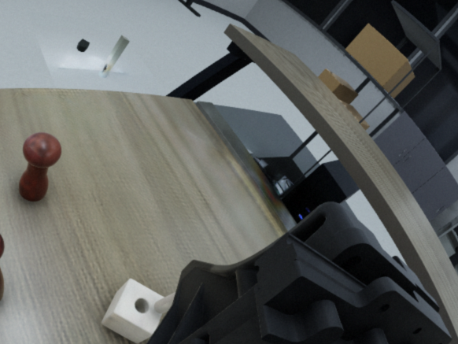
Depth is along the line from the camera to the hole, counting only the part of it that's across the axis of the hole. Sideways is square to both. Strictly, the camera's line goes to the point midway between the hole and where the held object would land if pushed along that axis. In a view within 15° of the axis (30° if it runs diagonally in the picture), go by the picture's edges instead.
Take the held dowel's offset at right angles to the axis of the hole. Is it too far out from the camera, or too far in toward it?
Too far out from the camera, 8.1 mm.
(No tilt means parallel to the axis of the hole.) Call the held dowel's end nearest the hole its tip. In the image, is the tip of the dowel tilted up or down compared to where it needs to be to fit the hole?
up
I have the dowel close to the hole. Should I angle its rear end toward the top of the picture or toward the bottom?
Top
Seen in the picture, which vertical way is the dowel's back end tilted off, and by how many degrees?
Down, 5.6°
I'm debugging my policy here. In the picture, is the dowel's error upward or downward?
Downward
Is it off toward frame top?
No
